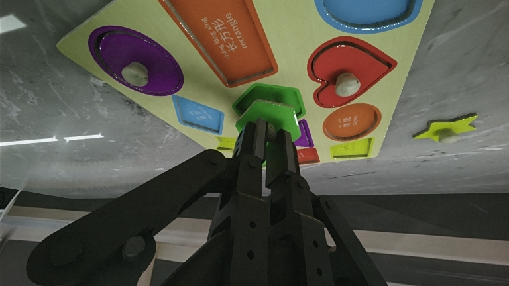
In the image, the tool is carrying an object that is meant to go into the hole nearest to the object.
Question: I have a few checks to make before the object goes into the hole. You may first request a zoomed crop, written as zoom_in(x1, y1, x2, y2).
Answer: zoom_in(210, 60, 340, 190)
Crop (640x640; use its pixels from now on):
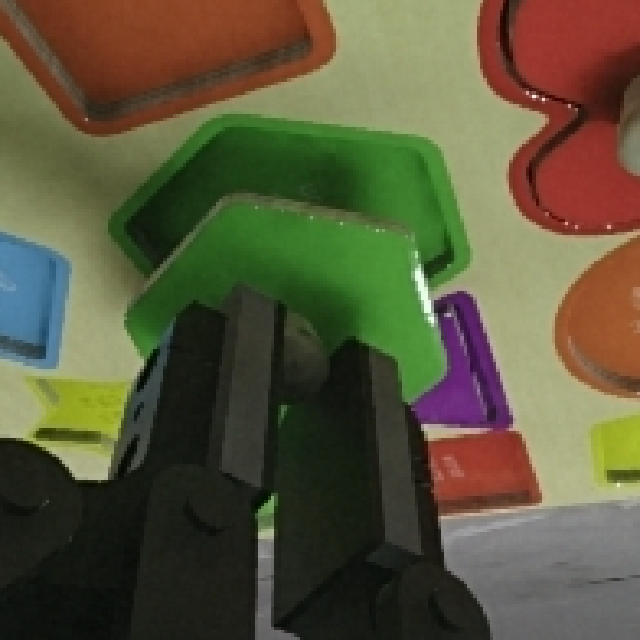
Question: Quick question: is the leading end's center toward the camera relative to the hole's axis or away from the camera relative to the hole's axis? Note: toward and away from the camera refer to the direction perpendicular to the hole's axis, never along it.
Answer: Away
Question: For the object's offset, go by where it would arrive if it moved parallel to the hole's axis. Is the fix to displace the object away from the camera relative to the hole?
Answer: No
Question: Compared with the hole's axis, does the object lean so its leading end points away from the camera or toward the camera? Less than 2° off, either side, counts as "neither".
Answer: Away
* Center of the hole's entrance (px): [291, 245]
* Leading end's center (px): [287, 331]
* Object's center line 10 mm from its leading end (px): [287, 372]
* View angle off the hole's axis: 52.2°
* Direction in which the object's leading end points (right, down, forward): [0.06, -0.66, 0.75]
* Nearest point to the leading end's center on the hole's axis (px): [291, 318]
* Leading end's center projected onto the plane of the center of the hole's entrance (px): [288, 259]
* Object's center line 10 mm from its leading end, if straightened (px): [287, 388]
